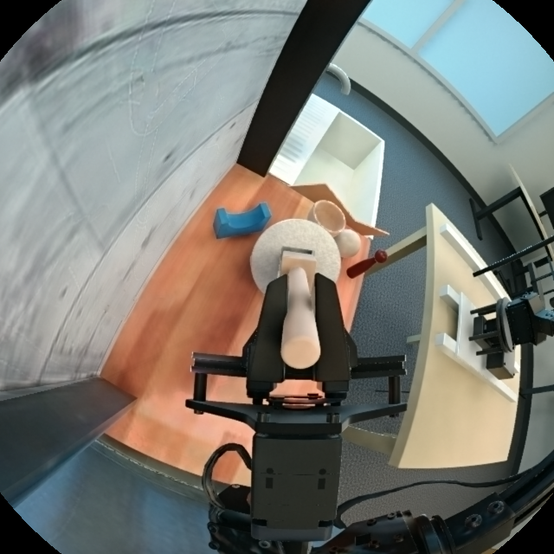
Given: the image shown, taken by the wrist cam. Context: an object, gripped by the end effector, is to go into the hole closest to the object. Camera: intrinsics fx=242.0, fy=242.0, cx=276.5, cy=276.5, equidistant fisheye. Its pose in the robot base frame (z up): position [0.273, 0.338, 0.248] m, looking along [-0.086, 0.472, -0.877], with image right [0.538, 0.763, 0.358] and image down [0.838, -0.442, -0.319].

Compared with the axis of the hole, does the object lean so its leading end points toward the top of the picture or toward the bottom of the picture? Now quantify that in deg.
1 deg down
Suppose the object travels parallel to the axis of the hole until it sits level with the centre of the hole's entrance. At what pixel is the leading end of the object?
(296, 266)
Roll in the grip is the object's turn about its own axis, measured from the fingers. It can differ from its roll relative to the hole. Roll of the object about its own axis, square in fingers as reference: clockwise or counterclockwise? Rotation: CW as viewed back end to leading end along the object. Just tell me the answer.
Clockwise
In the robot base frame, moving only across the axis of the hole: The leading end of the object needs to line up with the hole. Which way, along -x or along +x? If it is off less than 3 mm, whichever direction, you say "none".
none
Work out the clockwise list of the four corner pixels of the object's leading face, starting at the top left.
(283, 250), (313, 254), (308, 283), (279, 279)
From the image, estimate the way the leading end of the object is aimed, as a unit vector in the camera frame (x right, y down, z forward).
[0.05, -0.23, 0.97]
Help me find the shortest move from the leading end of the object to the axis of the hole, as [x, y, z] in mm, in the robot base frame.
[-1.4, 0.6, 1.0]
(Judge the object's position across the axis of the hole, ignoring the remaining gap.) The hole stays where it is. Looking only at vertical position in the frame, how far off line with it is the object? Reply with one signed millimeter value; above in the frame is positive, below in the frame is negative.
-2 mm
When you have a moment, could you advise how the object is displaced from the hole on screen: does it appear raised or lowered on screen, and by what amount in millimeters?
Lowered, 2 mm
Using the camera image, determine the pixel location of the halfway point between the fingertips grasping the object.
(299, 287)
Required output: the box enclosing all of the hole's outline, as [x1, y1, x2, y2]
[277, 245, 315, 283]
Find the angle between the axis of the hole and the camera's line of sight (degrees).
11
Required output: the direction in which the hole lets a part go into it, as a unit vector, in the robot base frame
[-0.26, 0.60, -0.76]
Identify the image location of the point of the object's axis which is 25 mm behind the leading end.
(296, 273)
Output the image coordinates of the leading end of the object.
(296, 267)
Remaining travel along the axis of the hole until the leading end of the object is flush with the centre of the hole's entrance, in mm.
Unclear when looking along the axis: about 0 to 5 mm. A look from the side would help.
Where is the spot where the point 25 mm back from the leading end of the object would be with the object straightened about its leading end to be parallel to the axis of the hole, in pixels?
(297, 273)
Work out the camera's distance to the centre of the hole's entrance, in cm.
21.6 cm
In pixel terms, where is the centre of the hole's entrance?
(296, 264)
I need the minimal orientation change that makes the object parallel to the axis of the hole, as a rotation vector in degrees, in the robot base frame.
[0, 1, 0]
